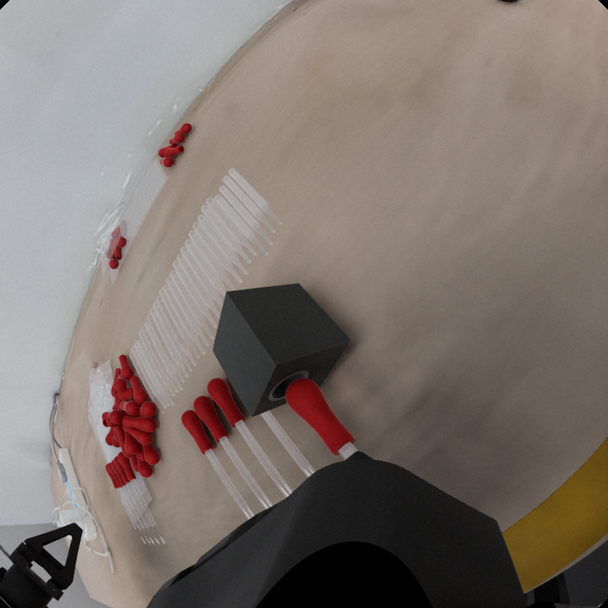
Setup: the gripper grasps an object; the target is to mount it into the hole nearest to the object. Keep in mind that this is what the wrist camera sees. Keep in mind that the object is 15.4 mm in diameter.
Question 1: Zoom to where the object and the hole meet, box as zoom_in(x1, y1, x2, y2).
zoom_in(240, 340, 390, 490)
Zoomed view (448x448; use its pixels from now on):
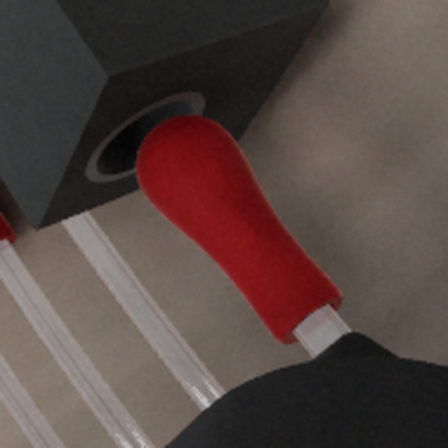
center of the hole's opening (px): (146, 138)
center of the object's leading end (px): (161, 131)
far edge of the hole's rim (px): (158, 154)
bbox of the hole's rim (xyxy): [96, 100, 195, 175]
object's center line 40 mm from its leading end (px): (324, 334)
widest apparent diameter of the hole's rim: 117 px
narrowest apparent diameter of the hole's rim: 41 px
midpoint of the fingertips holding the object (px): (369, 378)
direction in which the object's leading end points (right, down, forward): [-0.54, -0.52, 0.66]
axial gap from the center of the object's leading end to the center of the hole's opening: 1 mm
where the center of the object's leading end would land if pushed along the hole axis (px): (155, 124)
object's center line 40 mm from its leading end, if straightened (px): (324, 343)
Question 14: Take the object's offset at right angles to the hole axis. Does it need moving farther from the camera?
Yes.
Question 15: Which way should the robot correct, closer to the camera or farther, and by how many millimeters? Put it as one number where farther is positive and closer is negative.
+3 mm
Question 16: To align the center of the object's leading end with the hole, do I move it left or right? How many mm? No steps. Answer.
left, 2 mm
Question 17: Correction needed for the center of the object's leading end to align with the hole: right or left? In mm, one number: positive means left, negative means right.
2
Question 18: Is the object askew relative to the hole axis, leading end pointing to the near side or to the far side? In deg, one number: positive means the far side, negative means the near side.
10.3
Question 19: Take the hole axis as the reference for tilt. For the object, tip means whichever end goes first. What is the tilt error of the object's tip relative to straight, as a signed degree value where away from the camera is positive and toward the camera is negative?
+10.3°
